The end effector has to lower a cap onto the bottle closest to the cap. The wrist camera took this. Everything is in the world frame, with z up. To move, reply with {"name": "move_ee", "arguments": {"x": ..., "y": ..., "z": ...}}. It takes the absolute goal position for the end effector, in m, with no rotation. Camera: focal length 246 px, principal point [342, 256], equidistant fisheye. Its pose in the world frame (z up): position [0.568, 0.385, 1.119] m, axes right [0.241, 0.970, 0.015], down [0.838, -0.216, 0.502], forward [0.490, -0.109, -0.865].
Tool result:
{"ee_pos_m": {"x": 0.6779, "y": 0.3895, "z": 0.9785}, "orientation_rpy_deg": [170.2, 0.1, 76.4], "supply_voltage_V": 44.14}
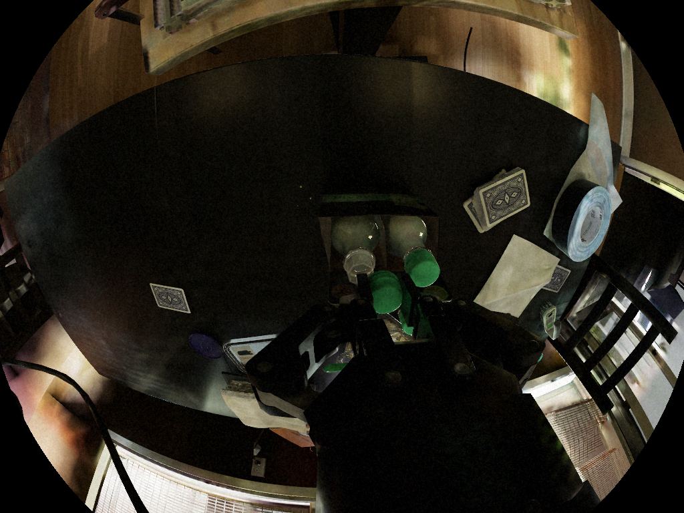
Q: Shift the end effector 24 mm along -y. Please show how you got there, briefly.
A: Now at {"x": 0.6779, "y": 0.3895, "z": 0.9785}
Move by {"x": 0.0000, "y": -0.0240, "z": 0.0000}
x: 0.6779 + 0.0000 = 0.6779
y: 0.3895 - 0.0240 = 0.3655
z: 0.9785 + 0.0000 = 0.9785
=> {"name": "move_ee", "arguments": {"x": 0.6779, "y": 0.3655, "z": 0.9785}}
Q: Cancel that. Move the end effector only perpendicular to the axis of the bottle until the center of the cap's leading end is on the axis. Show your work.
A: Now at {"x": 0.6779, "y": 0.3895, "z": 0.9785}
Move by {"x": -0.0054, "y": -0.0132, "z": 0.0000}
x: 0.6779 - 0.0054 = 0.6725
y: 0.3895 - 0.0132 = 0.3763
z: 0.9785 + 0.0000 = 0.9785
=> {"name": "move_ee", "arguments": {"x": 0.6725, "y": 0.3763, "z": 0.9785}}
